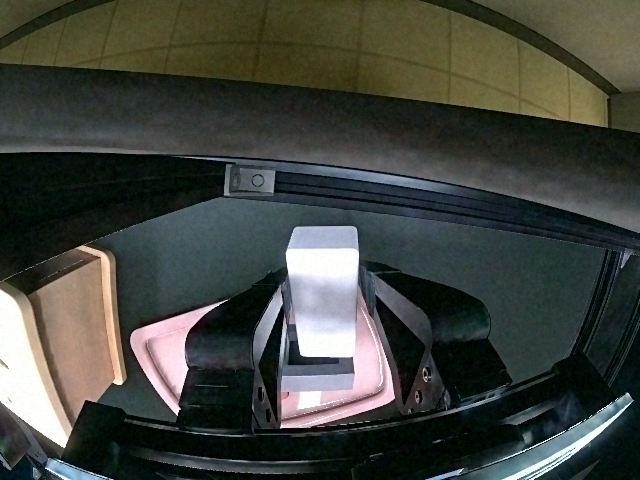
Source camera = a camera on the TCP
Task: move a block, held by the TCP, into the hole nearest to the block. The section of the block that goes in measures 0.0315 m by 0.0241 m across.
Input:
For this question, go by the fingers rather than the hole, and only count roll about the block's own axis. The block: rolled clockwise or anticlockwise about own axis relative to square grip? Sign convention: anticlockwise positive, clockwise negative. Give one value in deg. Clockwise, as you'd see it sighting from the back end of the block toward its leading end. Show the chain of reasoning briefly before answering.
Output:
Across its leading end, its midline runs from (302, 341) to (354, 342)
Square in the fingers, that would run from (302, 344) to (353, 339)
So it's rolled about 8° clockwise
=> -8
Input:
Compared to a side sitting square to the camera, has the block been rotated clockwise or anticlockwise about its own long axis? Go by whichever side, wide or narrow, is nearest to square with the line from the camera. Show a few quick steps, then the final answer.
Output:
Across its leading end, its midline runs from (302, 341) to (354, 342)
Square to the camera, that would run from (302, 343) to (353, 341)
So it's rolled about 5° clockwise
=> Clockwise
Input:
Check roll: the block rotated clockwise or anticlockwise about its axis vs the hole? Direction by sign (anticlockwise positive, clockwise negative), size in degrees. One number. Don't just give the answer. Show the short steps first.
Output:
Across its leading end, its midline runs from (302, 341) to (354, 342)
Matched to the hole, that would run from (302, 343) to (353, 340)
So it's rolled about 5° clockwise
=> -5
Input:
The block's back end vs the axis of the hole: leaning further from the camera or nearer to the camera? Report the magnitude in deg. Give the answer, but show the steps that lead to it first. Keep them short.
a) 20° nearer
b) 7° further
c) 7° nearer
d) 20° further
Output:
Leading end at (328, 342)
50 mm back along its center line: (325, 276)
If it were straight, that would be at (326, 285)
The difference has a component of 9.4 px further from the camera
At about 1.45 px/mm, that's 9.4 / 1.45 = 6.5 mm
Its back end leans asin(6.5 / 50) = 7° that way, so its leading end points nearer to the camera
=> b
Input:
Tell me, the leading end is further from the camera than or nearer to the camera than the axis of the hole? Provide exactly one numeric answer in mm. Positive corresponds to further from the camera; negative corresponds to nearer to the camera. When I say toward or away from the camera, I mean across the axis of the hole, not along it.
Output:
0.0
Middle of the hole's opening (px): (312, 347)
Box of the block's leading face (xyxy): [300, 327, 354, 358]
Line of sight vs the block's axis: 40°
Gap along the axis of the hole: 4.5 mm
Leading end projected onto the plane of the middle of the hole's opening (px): (328, 346)
